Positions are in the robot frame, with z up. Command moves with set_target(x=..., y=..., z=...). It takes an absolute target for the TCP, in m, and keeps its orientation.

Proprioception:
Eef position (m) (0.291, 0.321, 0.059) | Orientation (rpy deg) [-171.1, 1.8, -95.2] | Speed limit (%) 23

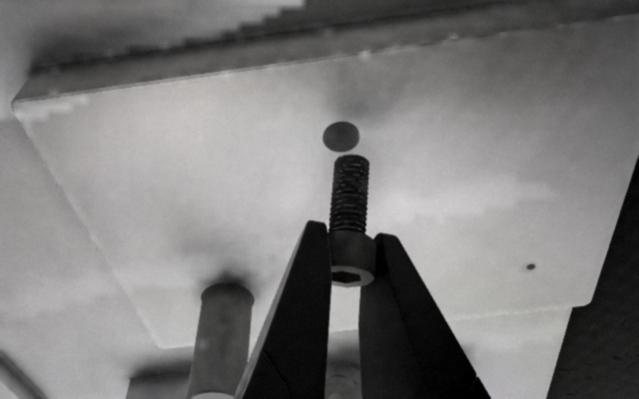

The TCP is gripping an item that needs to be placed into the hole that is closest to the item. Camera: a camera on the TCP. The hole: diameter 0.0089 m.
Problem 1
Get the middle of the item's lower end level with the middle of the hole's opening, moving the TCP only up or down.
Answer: set_target(x=0.291, y=0.321, z=0.049)
